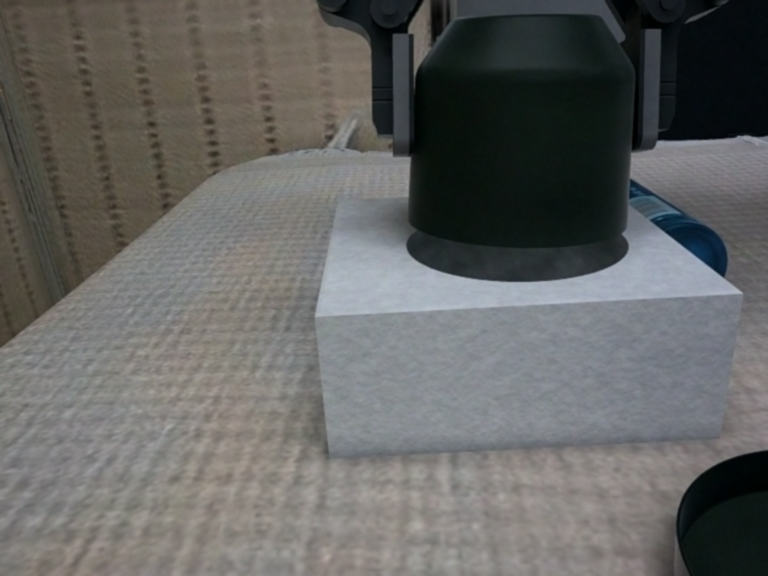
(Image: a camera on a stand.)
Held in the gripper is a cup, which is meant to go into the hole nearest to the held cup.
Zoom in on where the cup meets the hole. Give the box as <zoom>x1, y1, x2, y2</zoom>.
<zoom>298, 0, 768, 470</zoom>
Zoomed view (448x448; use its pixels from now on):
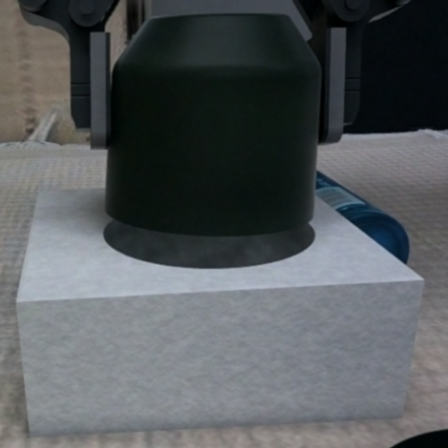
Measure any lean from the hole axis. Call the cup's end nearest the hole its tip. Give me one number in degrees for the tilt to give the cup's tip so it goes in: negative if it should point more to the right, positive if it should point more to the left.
-2°
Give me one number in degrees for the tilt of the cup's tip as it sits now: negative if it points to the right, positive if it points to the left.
+2°
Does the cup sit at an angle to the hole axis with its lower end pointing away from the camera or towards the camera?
Towards
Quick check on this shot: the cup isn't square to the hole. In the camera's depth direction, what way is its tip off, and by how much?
Toward the camera, 3°
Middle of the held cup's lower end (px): (206, 207)
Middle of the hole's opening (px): (206, 229)
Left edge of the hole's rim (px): (104, 229)
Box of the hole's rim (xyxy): [103, 200, 314, 268]
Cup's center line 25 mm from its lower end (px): (209, 140)
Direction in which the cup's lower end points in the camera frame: [0.01, 0.94, 0.34]
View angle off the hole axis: 71 deg
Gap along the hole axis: 8.1 mm
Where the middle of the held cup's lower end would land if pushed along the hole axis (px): (205, 228)
